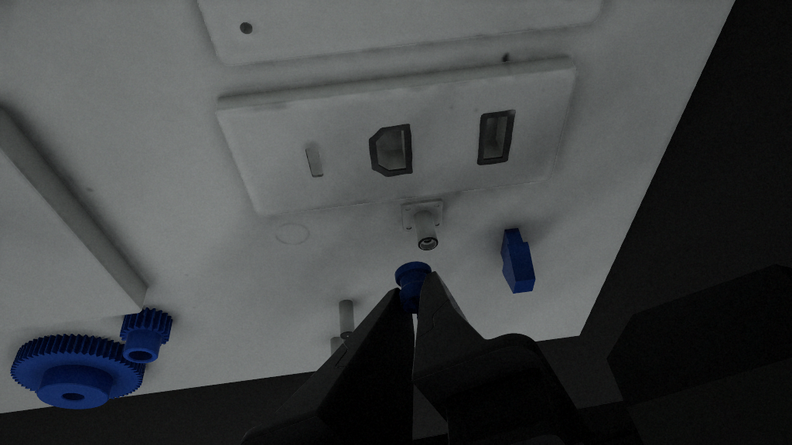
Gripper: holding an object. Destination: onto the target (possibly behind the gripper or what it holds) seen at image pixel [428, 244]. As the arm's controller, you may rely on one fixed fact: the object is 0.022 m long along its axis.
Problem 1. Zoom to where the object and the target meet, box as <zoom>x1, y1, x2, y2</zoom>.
<zoom>350, 210, 470, 330</zoom>
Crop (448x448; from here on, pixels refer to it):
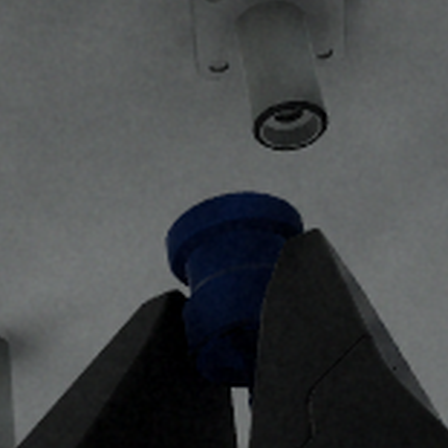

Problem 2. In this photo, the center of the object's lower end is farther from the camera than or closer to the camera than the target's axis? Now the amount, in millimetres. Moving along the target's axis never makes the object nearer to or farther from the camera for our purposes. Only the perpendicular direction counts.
3.7 mm closer

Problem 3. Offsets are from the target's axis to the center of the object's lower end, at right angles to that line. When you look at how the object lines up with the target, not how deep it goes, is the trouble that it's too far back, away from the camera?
No

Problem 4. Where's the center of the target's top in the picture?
[291, 129]

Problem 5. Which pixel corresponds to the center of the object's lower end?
[233, 230]

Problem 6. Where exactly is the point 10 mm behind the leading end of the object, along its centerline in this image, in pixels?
[249, 311]

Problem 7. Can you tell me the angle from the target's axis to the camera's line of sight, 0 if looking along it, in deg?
53

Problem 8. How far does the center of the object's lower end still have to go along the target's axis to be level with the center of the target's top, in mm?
14.5 mm

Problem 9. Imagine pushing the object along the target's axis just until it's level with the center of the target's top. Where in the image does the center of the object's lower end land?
[215, 121]

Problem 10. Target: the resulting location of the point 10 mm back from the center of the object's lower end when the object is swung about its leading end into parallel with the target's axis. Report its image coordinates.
[246, 311]

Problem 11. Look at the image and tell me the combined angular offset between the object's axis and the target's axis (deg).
2
